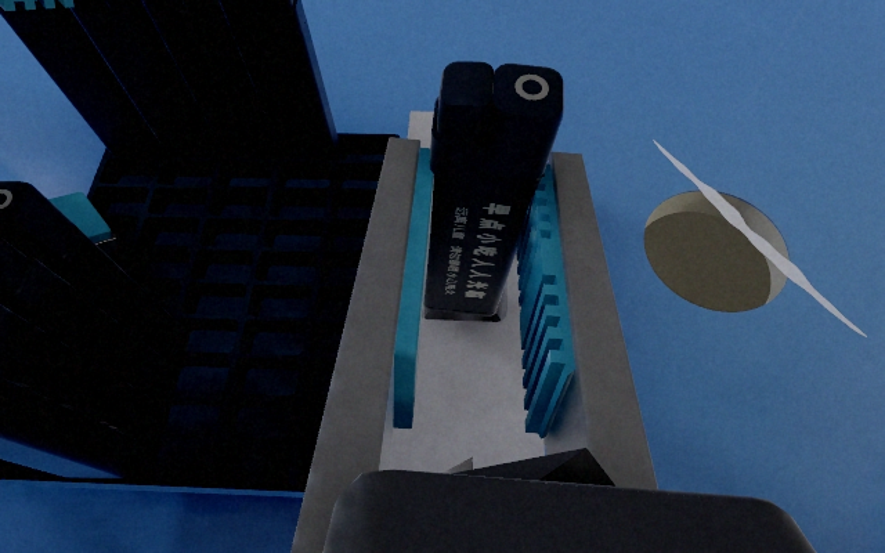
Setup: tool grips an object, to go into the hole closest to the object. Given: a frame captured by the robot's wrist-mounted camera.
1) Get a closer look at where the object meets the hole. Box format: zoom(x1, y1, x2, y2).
zoom(280, 80, 610, 410)
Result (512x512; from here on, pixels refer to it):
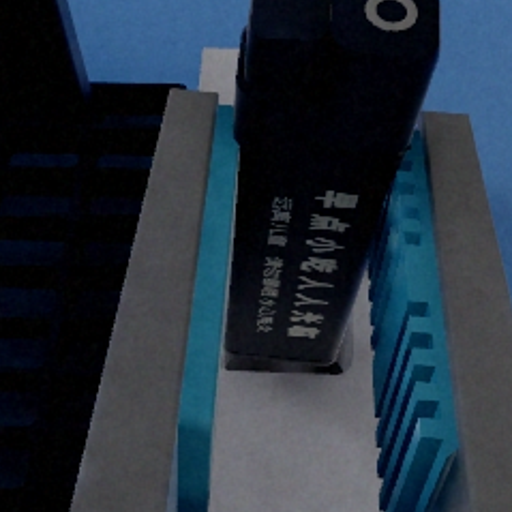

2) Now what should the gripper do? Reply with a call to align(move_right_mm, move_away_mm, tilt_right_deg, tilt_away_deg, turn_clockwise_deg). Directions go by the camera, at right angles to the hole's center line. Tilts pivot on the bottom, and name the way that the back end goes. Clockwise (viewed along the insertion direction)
align(0.8, 1.9, -4, 1, -2)

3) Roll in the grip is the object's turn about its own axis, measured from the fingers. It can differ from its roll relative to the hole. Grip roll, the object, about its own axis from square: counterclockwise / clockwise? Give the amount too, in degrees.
1° clockwise

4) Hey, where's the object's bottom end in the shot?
x=280, y=335

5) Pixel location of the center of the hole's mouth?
x=284, y=333

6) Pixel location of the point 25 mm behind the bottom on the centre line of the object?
x=293, y=266

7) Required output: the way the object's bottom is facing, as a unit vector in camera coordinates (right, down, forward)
[-0.05, 0.44, 0.89]

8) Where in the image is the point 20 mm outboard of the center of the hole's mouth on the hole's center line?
x=285, y=278

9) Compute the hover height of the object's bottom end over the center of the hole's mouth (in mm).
3

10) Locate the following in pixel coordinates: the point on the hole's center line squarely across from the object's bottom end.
x=284, y=325

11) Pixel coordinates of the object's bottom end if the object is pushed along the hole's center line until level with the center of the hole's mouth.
x=279, y=343
